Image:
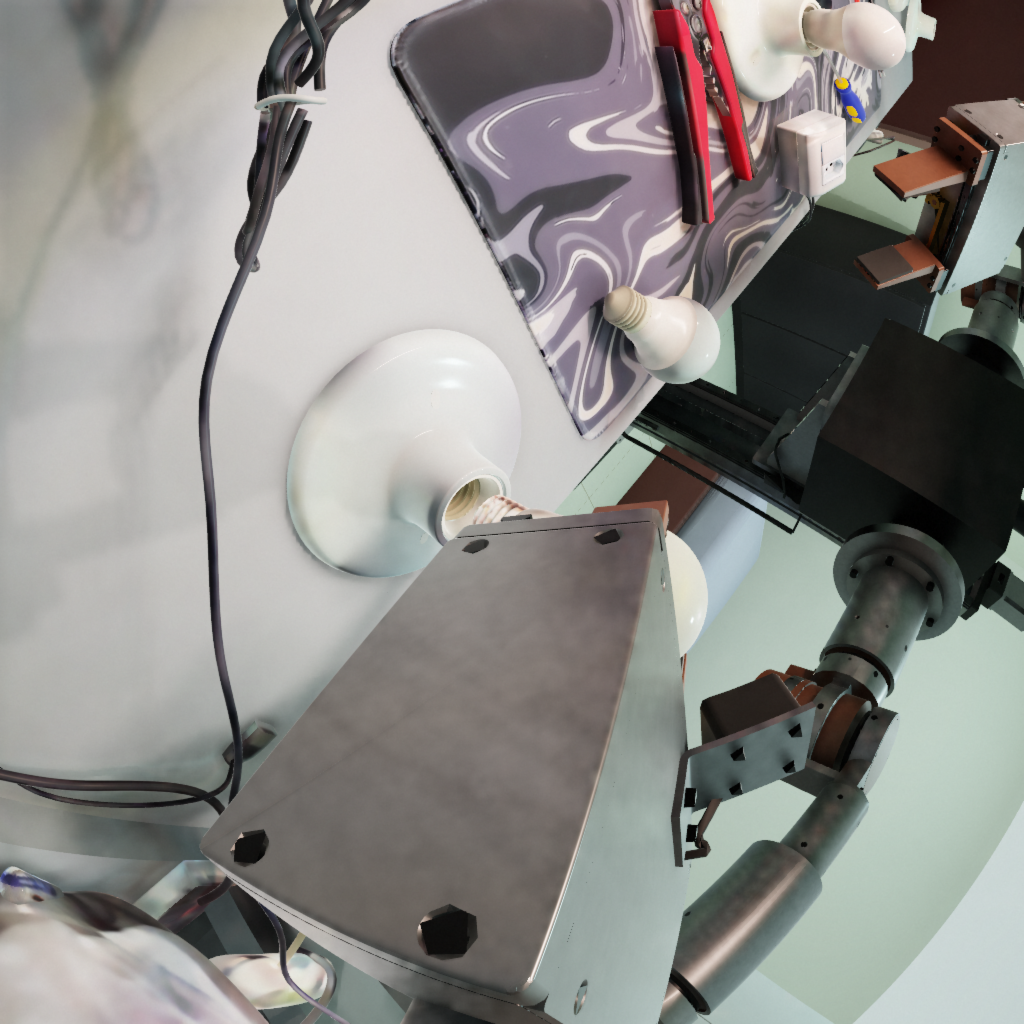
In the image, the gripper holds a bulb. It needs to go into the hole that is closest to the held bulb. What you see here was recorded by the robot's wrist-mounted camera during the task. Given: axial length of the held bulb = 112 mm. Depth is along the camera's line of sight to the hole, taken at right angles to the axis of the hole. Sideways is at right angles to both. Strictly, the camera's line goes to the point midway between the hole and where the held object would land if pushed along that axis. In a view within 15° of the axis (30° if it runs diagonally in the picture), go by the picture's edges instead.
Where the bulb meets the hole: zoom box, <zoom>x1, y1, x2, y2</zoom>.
<zoom>420, 460, 540, 580</zoom>
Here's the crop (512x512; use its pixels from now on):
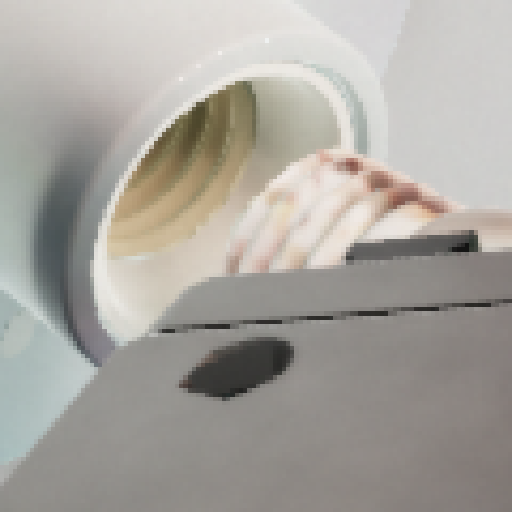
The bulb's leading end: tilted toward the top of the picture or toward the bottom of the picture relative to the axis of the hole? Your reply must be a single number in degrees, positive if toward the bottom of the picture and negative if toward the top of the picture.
+7
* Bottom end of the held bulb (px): (252, 229)
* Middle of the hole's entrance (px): (235, 216)
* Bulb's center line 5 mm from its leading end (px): (285, 248)
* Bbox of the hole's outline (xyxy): [95, 62, 366, 361]
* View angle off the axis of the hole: 52 degrees
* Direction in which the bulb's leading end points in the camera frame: [-0.74, -0.40, 0.55]
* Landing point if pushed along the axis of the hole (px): (236, 216)
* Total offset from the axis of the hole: 0.2 mm
